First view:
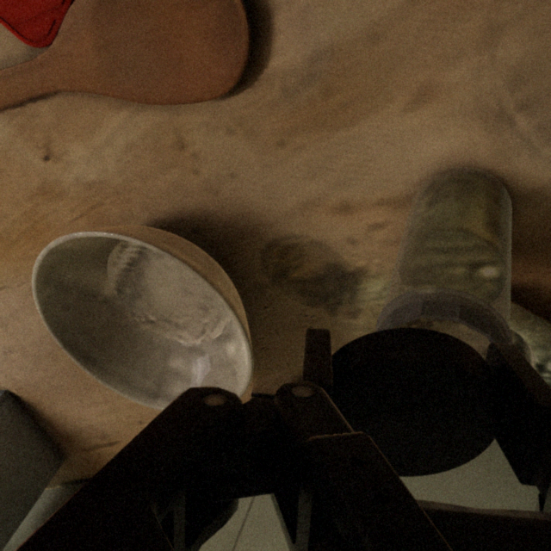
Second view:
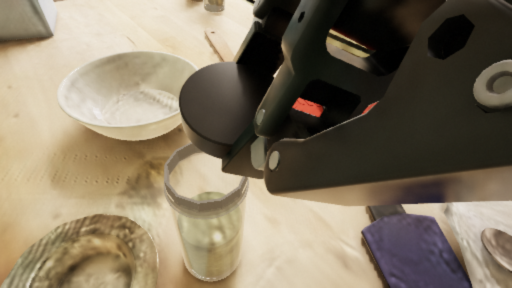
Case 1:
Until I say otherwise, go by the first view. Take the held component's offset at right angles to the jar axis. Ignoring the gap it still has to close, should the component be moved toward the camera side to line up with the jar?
No

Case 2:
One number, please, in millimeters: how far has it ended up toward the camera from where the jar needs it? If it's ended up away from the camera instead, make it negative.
+15 mm

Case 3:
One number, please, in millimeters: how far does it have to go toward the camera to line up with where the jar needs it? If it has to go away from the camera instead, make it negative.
-15 mm

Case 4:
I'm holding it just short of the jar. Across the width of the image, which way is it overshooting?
To the left.

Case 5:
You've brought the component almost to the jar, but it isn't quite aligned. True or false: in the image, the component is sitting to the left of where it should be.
True

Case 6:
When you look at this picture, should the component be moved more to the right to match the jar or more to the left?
right

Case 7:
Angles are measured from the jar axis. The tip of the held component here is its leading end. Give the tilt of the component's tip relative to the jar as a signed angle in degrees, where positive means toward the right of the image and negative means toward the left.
-13°
